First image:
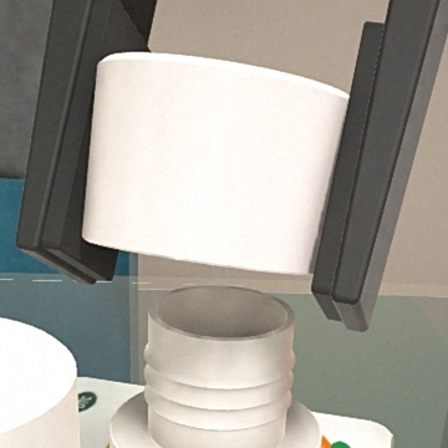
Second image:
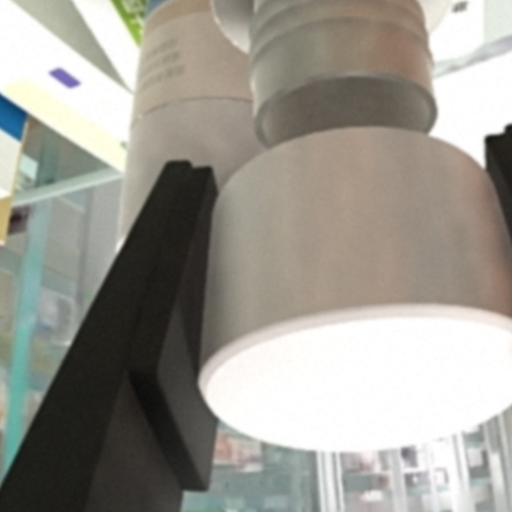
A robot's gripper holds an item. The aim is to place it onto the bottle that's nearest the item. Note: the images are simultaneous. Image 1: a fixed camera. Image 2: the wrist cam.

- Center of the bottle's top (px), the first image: [222, 310]
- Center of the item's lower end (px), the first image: [209, 255]
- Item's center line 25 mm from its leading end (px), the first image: [229, 94]
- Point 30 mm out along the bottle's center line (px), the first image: [230, 136]
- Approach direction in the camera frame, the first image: [-0.07, 0.88, 0.47]
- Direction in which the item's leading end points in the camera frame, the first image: [-0.15, 0.96, 0.22]
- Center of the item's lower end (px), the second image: [356, 228]
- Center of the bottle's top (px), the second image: [346, 124]
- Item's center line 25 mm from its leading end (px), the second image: [372, 386]
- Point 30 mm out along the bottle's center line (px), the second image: [367, 332]
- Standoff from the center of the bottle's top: 13 mm
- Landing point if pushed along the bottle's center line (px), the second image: [348, 152]
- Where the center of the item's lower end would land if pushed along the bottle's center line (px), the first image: [206, 326]
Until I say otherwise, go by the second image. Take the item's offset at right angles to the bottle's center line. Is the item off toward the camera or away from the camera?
away from the camera
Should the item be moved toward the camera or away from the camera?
toward the camera
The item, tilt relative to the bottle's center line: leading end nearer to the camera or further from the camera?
Further
